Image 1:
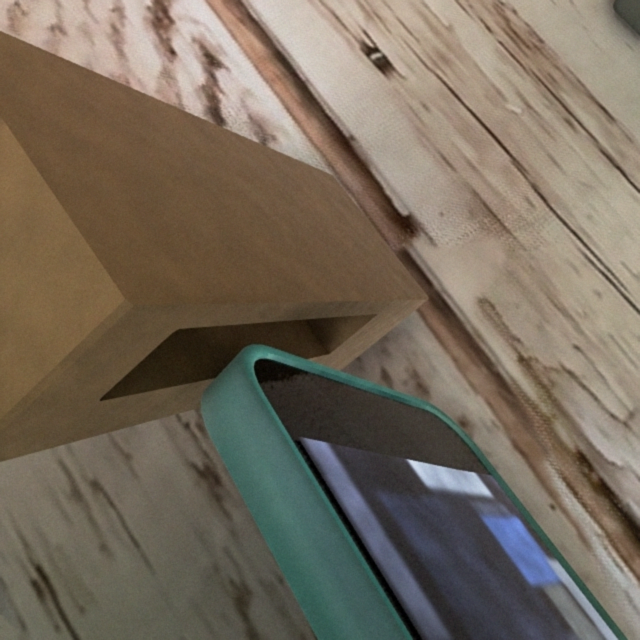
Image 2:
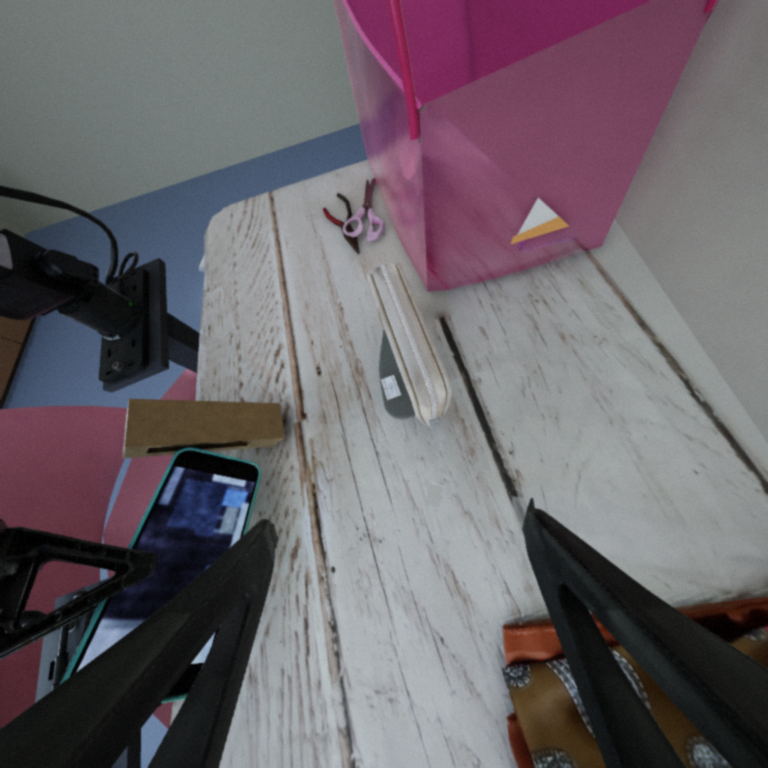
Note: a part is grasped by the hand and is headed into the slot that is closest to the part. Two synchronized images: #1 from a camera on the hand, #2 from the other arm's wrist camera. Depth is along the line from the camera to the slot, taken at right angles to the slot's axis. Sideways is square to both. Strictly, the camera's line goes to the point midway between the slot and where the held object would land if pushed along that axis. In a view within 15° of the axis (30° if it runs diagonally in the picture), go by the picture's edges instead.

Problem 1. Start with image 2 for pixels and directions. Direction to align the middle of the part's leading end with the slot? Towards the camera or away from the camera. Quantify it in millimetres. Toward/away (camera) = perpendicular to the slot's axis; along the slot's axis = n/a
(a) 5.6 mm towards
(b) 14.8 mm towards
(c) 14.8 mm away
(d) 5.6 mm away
a

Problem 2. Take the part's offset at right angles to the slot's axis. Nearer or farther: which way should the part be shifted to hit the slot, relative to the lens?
Nearer

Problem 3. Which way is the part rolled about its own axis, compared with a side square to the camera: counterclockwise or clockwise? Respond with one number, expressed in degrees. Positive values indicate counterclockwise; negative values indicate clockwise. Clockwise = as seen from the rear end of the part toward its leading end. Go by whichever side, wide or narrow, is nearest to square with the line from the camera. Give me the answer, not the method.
-7

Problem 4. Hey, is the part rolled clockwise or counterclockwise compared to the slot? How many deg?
counterclockwise, 1°

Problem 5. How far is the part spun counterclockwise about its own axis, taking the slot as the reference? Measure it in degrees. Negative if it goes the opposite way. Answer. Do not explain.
1

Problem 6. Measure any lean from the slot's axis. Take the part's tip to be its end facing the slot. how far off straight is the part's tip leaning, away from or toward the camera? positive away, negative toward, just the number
+11°

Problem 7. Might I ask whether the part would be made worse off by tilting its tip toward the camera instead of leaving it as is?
No

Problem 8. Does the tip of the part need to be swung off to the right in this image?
No.

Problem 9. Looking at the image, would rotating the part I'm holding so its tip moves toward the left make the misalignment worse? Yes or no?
No
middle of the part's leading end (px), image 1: (338, 392)
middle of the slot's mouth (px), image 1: (276, 346)
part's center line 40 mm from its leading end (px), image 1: (462, 575)
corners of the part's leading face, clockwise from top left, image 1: (246, 336), (433, 401), (401, 431), (205, 380)
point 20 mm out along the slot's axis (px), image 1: (345, 441)
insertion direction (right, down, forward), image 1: [-0.58, -0.79, 0.20]
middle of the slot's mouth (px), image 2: (204, 446)
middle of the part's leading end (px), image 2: (223, 456)
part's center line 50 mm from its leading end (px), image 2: (203, 509)
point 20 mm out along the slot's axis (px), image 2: (204, 467)
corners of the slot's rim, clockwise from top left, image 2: (148, 448), (252, 441), (247, 445), (146, 453)
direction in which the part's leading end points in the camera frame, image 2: [-0.05, -0.75, 0.66]
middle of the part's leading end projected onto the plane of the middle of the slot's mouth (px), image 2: (222, 446)
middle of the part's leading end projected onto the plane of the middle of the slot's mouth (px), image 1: (304, 346)

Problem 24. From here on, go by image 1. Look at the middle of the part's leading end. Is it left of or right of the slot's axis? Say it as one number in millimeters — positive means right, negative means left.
4.0
